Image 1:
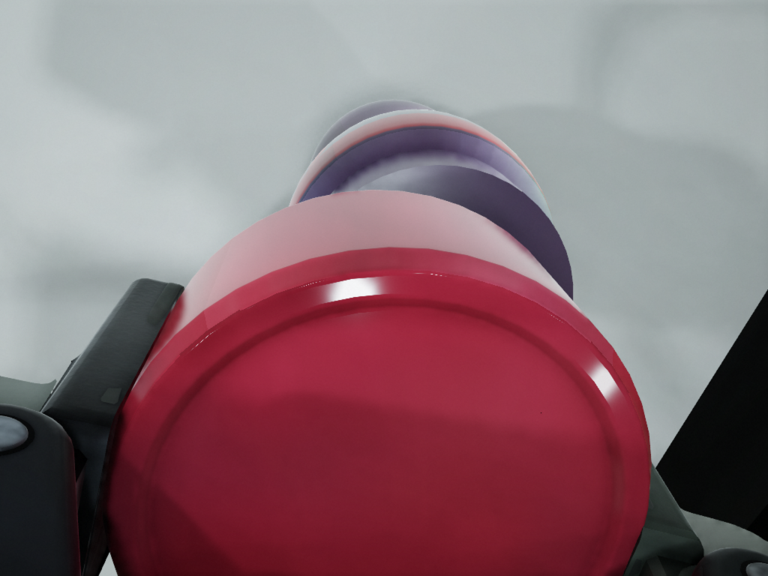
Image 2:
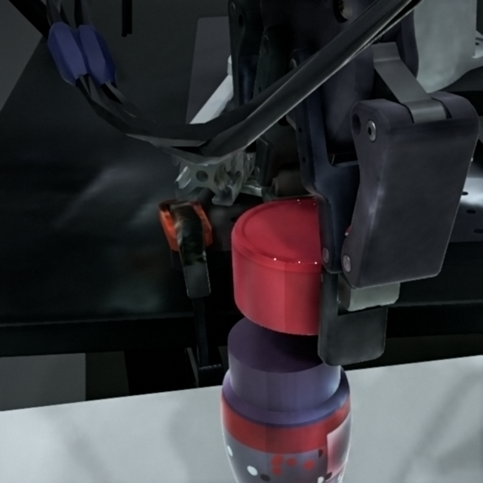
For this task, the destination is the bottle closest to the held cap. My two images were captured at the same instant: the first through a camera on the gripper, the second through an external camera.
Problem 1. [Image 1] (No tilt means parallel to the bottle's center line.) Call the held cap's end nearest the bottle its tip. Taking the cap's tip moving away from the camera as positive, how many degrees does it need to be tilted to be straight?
3°

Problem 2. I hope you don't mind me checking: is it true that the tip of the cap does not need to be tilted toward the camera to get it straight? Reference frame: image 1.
Yes

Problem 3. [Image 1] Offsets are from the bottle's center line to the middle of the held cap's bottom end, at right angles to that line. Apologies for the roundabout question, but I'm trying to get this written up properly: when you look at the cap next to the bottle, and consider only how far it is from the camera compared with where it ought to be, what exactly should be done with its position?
Move it closer to the camera

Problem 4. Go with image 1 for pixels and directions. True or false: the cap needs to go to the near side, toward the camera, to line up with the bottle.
True

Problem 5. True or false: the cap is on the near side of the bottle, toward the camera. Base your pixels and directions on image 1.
False

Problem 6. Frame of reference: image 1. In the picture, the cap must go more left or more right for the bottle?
More right

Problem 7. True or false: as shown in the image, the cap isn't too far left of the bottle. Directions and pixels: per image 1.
False

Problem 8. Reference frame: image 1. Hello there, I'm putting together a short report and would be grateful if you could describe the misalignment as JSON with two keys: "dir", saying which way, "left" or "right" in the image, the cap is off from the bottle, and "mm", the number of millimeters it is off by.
{"dir": "left", "mm": 11}
